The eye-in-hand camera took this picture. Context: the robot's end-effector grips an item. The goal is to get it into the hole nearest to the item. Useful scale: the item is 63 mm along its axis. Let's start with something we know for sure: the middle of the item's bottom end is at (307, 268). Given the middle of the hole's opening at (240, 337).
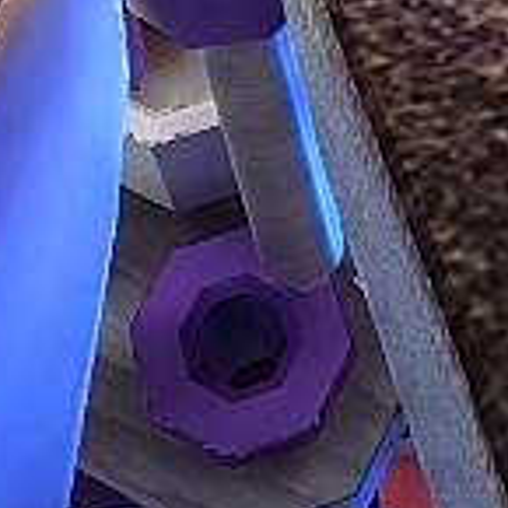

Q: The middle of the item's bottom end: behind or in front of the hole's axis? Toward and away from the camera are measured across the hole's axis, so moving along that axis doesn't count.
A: Behind
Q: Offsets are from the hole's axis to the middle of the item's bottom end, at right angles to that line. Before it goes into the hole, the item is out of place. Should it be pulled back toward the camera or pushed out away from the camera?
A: Pulled back
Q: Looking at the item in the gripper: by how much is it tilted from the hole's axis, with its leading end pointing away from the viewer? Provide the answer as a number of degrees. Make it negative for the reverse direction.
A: -14
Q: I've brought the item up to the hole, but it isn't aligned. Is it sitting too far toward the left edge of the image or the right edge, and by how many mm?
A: The right edge, 7.0 mm
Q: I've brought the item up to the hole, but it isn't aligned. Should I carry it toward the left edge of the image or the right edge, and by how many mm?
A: The left edge, 7.0 mm
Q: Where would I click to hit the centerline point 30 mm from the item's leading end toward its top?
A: (251, 60)
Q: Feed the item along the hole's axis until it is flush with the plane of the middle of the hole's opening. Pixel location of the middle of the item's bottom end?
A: (312, 291)
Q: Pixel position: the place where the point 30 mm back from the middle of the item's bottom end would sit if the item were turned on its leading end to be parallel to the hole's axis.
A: (277, 148)
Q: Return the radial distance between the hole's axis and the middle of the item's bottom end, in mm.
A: 7.2 mm
